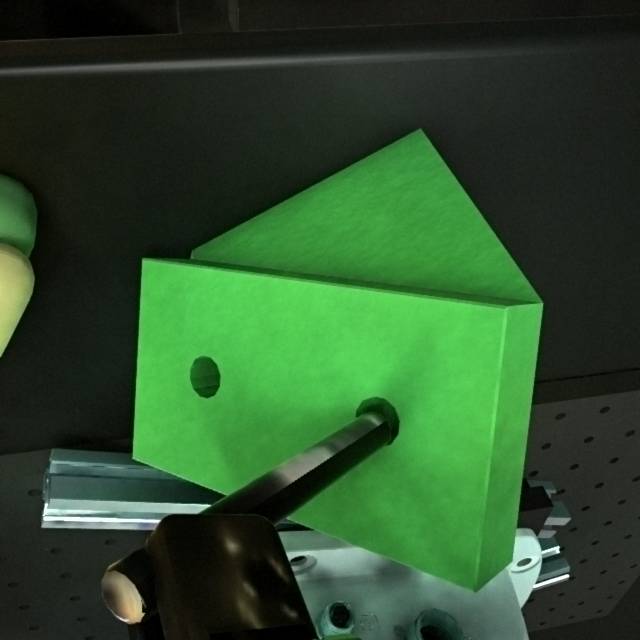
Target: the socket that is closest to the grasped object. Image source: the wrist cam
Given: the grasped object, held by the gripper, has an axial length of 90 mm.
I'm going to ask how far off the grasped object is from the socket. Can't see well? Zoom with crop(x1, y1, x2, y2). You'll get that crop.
crop(260, 360, 440, 540)
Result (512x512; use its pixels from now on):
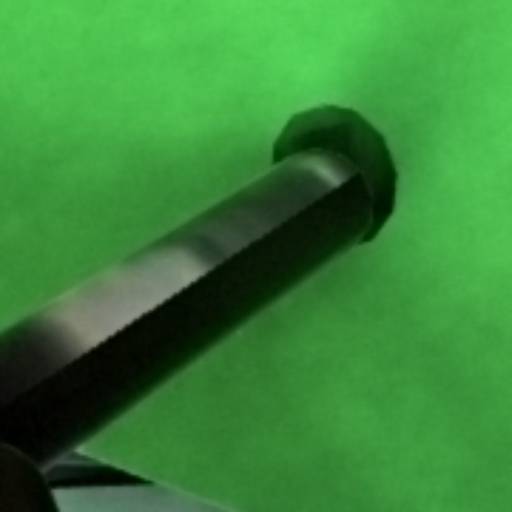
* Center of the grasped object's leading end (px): (332, 194)
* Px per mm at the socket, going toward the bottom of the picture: 11.1
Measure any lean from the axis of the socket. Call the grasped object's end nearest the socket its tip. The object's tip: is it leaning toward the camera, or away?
away
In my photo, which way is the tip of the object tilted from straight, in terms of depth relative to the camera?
Away from the camera
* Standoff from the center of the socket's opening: 1.2 mm
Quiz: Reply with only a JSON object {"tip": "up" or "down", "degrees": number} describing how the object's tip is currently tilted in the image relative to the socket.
{"tip": "up", "degrees": 8}
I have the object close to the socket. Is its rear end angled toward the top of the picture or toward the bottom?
Bottom
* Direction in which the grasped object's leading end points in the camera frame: [0.50, -0.16, 0.85]
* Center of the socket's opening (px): (332, 176)
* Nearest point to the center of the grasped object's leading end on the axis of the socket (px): (325, 178)
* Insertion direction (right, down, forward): [0.60, -0.05, 0.80]
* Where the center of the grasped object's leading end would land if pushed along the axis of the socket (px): (339, 192)
